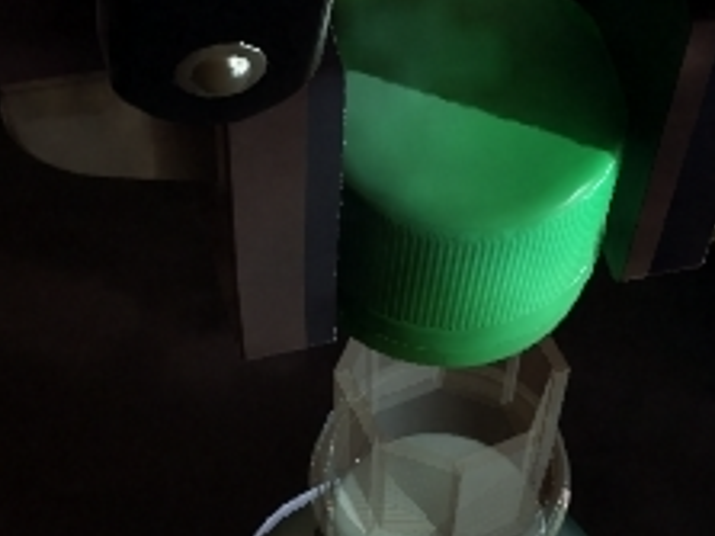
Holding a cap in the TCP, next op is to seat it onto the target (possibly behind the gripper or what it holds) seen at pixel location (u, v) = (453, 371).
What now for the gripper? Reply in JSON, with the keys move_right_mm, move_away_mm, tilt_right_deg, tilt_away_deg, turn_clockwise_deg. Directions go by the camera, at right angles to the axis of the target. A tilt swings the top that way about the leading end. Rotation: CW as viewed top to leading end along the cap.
{"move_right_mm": 2.0, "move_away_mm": -5.8, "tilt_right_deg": -1, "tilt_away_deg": 5, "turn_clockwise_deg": 0}
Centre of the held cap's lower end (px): [443, 235]
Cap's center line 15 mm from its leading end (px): [456, 140]
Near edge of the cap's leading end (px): [430, 368]
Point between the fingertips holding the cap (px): [444, 213]
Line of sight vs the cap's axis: 29°
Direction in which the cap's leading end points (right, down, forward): [-0.22, 0.41, 0.88]
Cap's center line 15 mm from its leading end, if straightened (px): [453, 126]
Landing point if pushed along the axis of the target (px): [436, 313]
